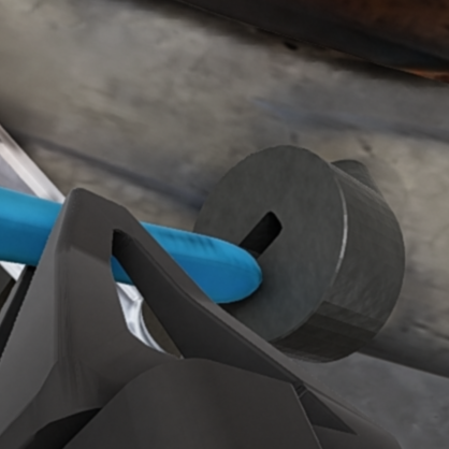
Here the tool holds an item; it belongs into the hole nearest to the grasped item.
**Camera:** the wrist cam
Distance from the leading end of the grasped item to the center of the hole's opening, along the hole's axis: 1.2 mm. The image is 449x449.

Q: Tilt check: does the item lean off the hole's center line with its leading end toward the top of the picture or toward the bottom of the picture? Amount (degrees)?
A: 4° up

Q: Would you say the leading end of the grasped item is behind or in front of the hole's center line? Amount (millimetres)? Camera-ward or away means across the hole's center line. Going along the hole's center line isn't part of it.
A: 4 mm in front

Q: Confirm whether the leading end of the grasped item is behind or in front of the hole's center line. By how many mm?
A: 4 mm in front

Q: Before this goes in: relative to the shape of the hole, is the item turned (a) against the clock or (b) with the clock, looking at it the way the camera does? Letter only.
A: b

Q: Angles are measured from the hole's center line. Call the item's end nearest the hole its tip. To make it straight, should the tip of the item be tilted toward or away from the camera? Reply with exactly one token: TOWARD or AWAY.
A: TOWARD

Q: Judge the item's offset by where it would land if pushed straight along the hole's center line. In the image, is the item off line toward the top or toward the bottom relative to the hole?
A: Toward the bottom
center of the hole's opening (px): (258, 239)
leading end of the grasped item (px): (250, 280)
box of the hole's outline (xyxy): [236, 211, 281, 268]
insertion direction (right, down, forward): [0.65, 0.37, 0.66]
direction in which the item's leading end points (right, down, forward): [0.58, 0.29, 0.76]
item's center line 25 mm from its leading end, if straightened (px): (191, 259)
